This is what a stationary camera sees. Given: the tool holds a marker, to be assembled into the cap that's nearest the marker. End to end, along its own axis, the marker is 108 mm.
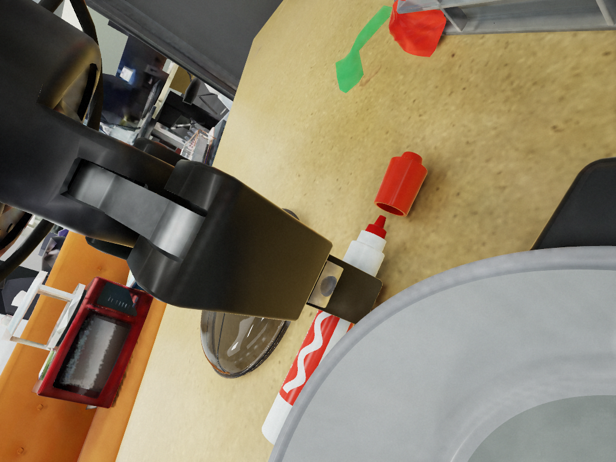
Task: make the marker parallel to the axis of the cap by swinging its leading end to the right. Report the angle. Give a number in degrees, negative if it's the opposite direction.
-1.2
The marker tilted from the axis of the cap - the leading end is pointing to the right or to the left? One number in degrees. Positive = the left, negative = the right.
-1.2
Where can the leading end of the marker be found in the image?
(382, 216)
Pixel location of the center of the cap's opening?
(389, 209)
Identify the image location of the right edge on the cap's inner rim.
(403, 214)
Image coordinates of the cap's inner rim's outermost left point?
(376, 203)
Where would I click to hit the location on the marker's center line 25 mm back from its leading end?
(360, 265)
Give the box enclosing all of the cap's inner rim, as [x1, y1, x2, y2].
[376, 202, 403, 215]
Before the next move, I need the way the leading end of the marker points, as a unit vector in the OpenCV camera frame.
[0.43, -0.90, 0.08]
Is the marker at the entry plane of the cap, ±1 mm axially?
no
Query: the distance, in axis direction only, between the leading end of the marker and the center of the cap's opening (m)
0.0048
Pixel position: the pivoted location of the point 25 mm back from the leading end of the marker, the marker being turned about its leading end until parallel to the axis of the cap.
(361, 266)
